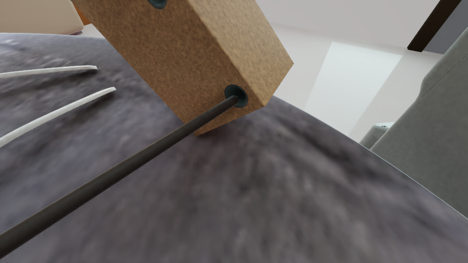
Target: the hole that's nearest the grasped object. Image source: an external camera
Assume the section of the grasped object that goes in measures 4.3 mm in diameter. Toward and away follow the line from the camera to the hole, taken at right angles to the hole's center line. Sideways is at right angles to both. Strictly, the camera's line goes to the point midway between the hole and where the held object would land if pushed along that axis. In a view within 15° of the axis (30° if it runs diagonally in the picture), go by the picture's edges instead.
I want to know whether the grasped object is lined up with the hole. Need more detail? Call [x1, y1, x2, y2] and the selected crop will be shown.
[170, 50, 270, 150]
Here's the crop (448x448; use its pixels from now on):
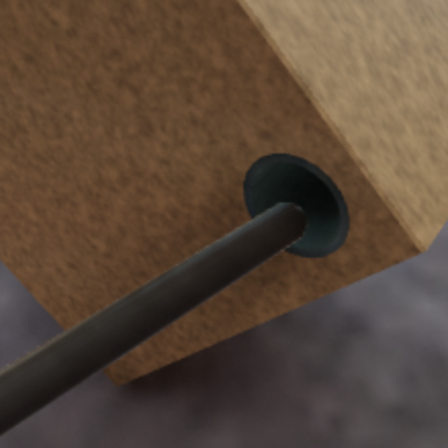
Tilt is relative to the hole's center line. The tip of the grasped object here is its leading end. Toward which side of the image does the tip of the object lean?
Right
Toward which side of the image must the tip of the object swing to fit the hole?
Left
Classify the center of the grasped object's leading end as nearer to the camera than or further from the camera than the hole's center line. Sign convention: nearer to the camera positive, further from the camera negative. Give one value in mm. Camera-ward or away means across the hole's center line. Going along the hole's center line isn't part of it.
-0.1
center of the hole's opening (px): (295, 207)
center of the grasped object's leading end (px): (296, 216)
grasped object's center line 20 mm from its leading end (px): (133, 319)
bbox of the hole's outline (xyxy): [251, 162, 340, 250]
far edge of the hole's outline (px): (271, 234)
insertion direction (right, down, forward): [0.47, -0.64, 0.61]
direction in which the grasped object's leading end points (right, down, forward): [0.69, -0.52, 0.51]
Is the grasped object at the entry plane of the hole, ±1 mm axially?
yes
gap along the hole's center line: 0.7 mm
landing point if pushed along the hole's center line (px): (299, 212)
